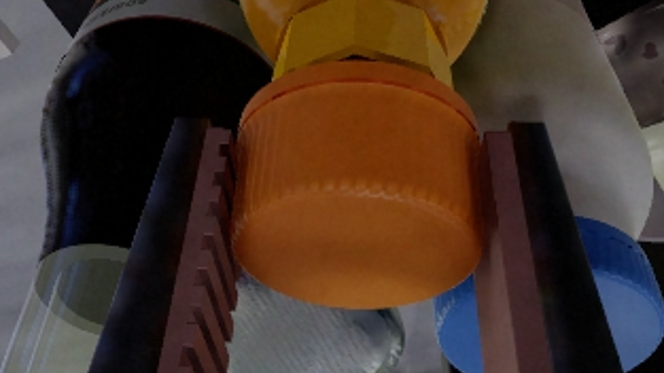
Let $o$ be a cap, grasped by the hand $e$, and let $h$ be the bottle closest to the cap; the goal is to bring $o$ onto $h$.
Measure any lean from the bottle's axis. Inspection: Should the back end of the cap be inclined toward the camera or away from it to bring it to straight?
The back end should be inclined 10° toward the camera.
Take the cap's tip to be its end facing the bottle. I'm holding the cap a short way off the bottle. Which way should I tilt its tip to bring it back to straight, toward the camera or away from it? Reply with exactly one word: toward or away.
away
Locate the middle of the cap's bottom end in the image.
(357, 141)
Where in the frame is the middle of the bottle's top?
(359, 123)
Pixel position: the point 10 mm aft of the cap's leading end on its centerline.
(356, 205)
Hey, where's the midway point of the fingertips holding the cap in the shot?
(357, 178)
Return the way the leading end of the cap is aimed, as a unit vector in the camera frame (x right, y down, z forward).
[0.05, -0.74, 0.67]
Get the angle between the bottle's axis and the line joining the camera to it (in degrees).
42
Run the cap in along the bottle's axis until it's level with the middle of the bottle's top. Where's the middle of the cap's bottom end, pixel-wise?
(357, 124)
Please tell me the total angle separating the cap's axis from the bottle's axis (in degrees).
10
